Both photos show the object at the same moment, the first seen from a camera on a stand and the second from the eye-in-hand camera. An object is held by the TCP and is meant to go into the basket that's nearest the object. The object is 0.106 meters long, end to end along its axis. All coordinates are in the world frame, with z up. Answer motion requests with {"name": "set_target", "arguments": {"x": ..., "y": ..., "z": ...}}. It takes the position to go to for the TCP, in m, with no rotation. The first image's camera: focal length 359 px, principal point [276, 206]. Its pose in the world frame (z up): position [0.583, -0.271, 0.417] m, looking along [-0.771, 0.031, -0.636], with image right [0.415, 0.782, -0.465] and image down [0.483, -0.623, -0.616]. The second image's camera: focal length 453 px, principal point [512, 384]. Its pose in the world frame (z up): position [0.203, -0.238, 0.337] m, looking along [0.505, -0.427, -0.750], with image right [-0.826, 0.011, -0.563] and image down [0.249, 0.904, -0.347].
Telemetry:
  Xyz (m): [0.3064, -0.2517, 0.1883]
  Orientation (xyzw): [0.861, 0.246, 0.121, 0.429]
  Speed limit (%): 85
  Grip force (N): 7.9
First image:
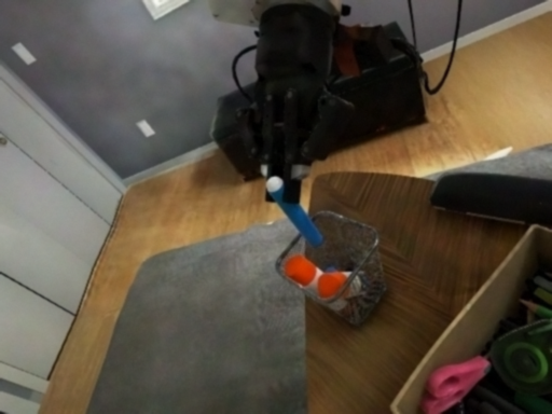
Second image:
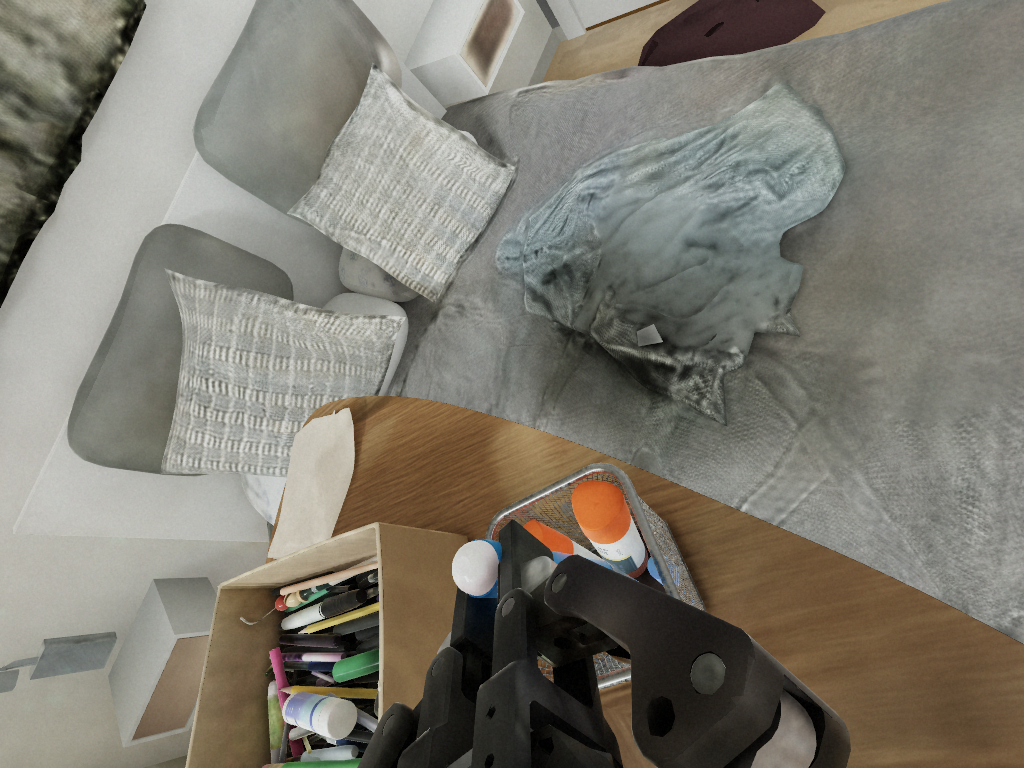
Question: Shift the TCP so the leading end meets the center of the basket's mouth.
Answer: {"name": "set_target", "arguments": {"x": 0.3235, "y": -0.2532, "z": 0.1856}}
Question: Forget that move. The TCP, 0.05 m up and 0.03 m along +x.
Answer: {"name": "set_target", "arguments": {"x": 0.3364, "y": -0.2517, "z": 0.2383}}
